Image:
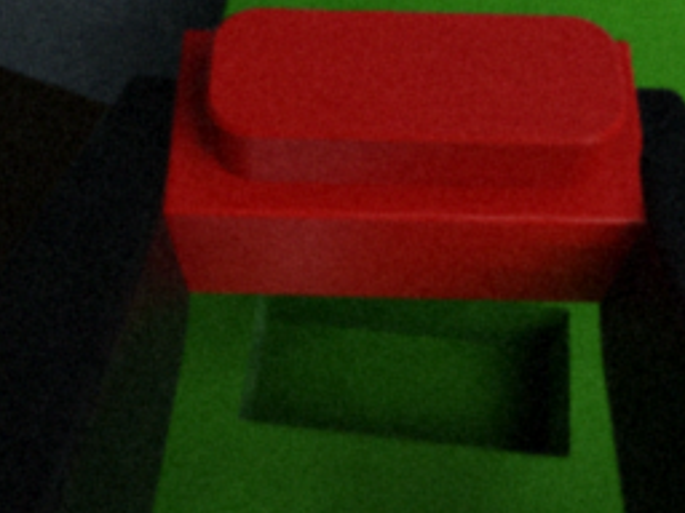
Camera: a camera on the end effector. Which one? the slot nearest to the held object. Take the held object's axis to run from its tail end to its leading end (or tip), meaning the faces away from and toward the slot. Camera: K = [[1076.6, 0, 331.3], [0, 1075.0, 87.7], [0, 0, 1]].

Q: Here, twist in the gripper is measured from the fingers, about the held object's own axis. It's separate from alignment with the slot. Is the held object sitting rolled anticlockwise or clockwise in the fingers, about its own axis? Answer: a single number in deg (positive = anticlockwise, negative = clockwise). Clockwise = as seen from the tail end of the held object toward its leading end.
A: 1

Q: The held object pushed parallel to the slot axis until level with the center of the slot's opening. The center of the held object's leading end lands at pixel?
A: [375, 356]

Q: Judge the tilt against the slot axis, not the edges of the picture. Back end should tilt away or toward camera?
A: away

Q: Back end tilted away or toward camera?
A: toward

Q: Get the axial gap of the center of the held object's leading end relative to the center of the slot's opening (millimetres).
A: 33.6

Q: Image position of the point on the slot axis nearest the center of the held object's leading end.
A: [436, 220]

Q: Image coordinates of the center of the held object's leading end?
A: [392, 213]

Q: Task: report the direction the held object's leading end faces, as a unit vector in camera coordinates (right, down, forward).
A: [0.00, 0.51, 0.86]

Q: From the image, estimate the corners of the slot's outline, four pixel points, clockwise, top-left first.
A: [261, 275], [569, 308], [570, 458], [237, 420]

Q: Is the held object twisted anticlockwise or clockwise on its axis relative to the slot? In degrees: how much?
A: 5° anticlockwise

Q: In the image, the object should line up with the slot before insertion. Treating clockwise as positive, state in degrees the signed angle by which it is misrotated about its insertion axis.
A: -5°

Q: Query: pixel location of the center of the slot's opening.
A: [408, 362]
